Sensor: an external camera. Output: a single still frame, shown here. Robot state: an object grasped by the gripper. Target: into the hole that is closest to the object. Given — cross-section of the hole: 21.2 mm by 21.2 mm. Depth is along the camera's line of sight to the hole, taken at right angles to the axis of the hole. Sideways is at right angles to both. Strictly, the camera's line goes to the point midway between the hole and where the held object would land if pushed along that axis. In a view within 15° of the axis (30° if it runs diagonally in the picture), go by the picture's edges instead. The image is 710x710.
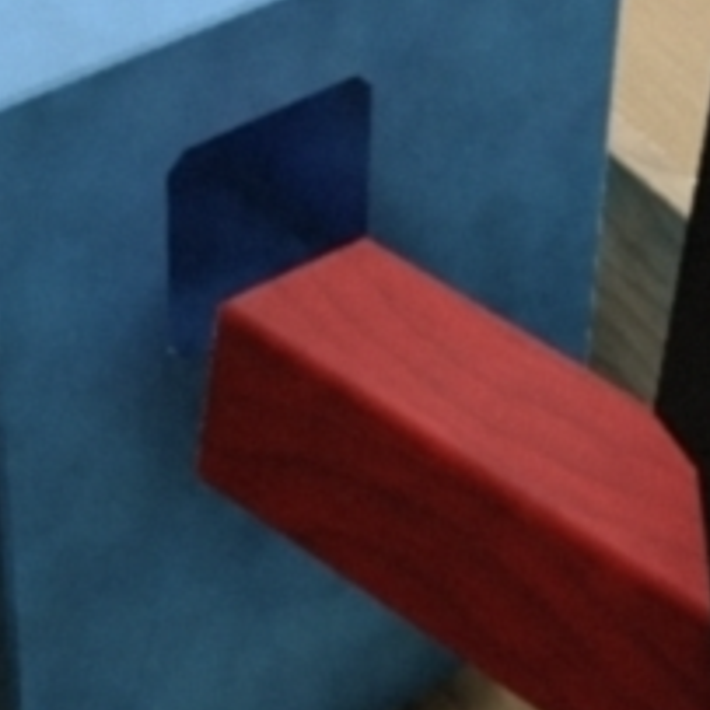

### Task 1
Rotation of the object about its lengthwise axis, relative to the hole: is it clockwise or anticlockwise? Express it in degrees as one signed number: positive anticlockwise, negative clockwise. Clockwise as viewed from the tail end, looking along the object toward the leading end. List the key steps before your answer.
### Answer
Across its leading end, its midline runs from [261, 440] to [288, 258]
Matched to the hole, that would run from [272, 434] to [276, 264]
So it's rolled about 8° clockwise
=> -8

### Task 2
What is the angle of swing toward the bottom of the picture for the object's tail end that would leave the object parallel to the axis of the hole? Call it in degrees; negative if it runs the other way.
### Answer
4

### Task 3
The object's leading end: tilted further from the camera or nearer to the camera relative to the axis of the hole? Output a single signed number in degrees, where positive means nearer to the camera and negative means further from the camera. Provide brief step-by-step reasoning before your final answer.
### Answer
Leading end at [274, 351]
30 mm back along its center line: [553, 529]
If it were straight, that would be at [525, 545]
The difference has a component of 15.8 px further from the camera
At about 6.52 px/mm, that's 15.8 / 6.52 = 2.4 mm
Its tail end leans asin(2.4 / 30) = 5° that way, so its leading end points nearer to the camera
=> 5
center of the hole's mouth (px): [271, 216]
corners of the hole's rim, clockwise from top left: [166, 158], [372, 67], [365, 269], [169, 368]
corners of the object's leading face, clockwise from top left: [206, 295], [363, 224], [335, 401], [181, 482]
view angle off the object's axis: 58 deg
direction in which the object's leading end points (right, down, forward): [-0.79, -0.39, 0.47]
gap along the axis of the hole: 6.6 mm
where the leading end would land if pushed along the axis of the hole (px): [224, 312]
